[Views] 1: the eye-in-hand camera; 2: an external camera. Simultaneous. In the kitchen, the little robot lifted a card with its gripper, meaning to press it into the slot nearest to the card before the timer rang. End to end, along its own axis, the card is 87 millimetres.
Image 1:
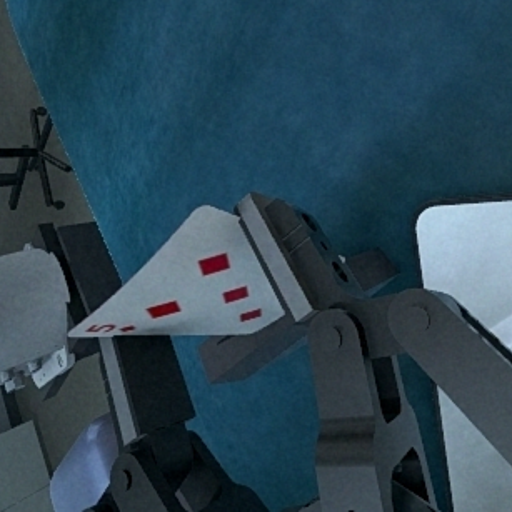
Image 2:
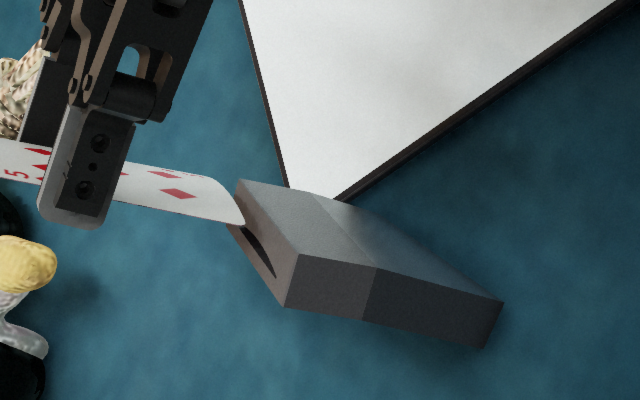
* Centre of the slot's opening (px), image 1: [260, 313]
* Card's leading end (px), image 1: [298, 300]
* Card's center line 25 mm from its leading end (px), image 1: [265, 295]
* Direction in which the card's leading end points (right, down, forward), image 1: [0.52, 0.31, 0.80]
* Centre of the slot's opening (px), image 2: [256, 244]
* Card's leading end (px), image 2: [228, 197]
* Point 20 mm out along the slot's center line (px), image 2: [200, 234]
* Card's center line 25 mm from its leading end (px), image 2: [160, 184]
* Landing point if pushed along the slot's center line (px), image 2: [247, 201]
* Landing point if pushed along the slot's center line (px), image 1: [306, 301]
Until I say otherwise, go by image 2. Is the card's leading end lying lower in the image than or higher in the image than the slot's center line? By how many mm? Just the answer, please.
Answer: 14 mm higher
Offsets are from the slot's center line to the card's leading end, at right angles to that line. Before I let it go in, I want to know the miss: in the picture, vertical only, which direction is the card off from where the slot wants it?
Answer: Up
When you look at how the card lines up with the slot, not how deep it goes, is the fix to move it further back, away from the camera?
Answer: No
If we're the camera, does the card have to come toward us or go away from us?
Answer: toward us
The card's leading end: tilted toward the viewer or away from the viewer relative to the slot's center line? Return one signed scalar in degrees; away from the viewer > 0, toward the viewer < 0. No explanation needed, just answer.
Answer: +0.5
